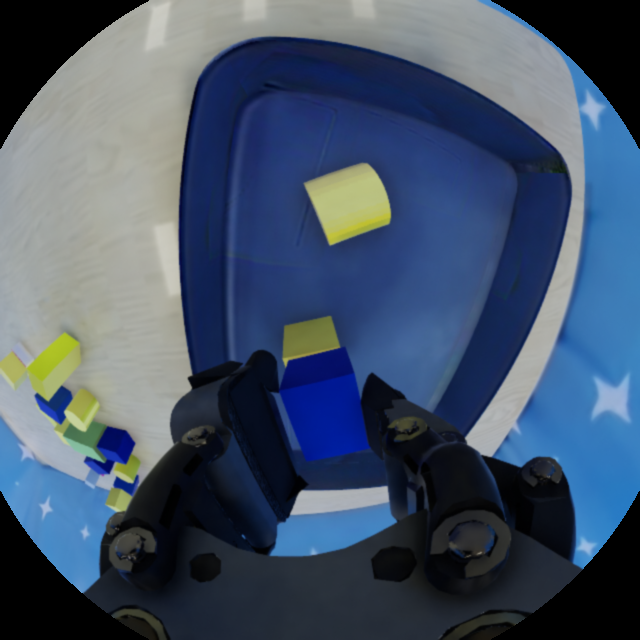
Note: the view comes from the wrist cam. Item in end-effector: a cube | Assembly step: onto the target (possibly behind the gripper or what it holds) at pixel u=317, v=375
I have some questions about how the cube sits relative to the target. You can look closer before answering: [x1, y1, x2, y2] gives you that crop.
[240, 300, 410, 470]
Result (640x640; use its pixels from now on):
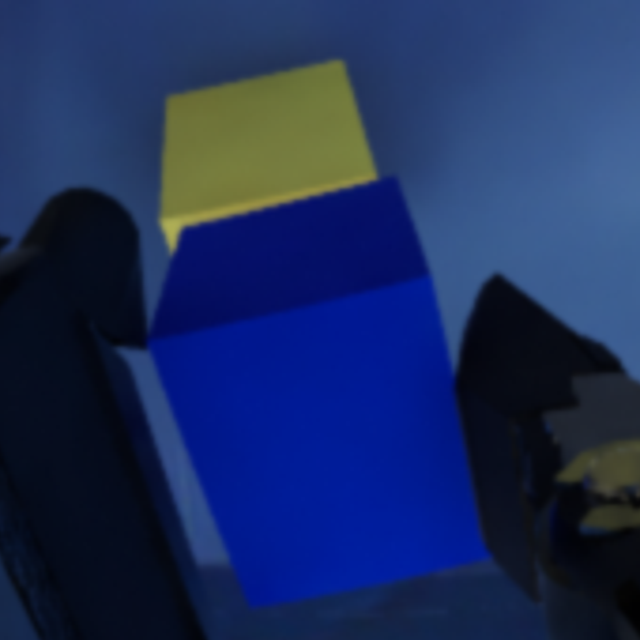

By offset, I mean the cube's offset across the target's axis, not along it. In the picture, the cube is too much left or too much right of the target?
Too much right

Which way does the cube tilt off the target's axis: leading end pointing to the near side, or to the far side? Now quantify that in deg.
16.3° to the far side

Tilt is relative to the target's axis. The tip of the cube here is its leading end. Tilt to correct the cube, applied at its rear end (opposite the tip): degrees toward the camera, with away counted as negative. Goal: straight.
-16.3°

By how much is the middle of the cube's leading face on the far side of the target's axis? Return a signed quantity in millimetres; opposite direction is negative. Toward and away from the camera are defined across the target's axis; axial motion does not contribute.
2.4

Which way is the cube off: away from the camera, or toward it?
away

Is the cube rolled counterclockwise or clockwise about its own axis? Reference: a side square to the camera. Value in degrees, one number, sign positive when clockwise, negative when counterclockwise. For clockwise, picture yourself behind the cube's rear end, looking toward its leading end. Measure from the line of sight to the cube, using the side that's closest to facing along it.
-10.5

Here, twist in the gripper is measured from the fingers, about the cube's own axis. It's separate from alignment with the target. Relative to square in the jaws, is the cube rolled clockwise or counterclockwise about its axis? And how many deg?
0.8° counterclockwise

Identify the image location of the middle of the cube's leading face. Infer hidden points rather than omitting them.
(323, 327)

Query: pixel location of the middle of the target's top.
(291, 283)

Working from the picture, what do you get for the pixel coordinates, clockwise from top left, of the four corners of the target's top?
(158, 220), (378, 174), (408, 336), (216, 375)

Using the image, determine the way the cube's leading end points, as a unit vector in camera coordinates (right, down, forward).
[-0.01, -0.20, 0.98]

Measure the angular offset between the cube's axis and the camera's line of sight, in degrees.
27.2

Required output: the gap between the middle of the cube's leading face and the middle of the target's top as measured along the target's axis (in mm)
6.6

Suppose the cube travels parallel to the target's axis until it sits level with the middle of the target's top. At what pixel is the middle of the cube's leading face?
(318, 293)
